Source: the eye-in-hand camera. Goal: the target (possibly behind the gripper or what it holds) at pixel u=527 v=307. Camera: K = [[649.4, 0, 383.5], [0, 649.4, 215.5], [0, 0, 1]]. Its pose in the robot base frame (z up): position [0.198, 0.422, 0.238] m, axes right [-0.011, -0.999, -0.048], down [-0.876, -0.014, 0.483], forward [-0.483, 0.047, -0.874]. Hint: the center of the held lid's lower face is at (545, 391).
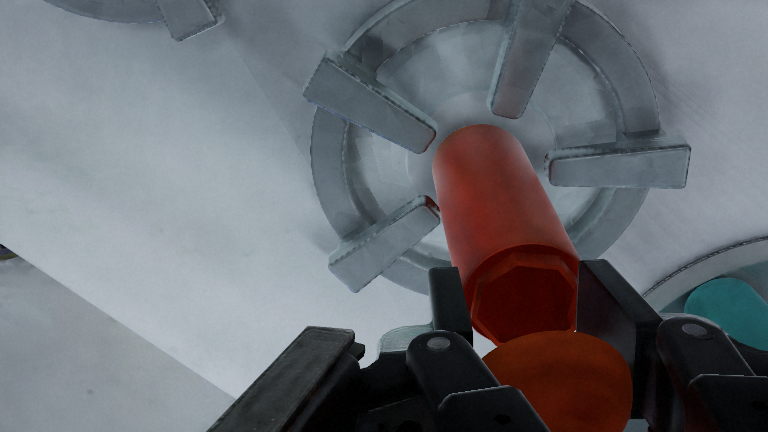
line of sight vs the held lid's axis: 48°
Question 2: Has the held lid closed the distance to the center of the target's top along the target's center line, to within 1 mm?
no
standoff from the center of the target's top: 34.6 mm
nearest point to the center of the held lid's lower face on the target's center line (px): (551, 406)
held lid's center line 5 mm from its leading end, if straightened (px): (549, 409)
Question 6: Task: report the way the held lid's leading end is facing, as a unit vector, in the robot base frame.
[0.05, 0.04, -1.00]
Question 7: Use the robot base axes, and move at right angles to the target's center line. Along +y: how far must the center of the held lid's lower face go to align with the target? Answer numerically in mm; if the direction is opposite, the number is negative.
-1.8
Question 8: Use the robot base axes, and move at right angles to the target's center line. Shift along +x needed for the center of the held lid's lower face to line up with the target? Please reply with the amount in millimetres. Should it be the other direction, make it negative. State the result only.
-4.0
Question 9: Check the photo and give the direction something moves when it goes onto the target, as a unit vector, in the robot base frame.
[0.00, 0.00, -1.00]
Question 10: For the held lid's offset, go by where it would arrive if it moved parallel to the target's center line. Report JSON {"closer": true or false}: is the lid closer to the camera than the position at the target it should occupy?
{"closer": true}
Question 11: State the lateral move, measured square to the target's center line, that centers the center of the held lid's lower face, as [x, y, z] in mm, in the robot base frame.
[-4.0, -1.8, 0.0]
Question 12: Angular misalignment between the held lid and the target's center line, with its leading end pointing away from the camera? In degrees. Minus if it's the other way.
-4
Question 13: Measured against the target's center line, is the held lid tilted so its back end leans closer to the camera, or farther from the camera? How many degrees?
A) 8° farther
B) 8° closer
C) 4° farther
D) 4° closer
C
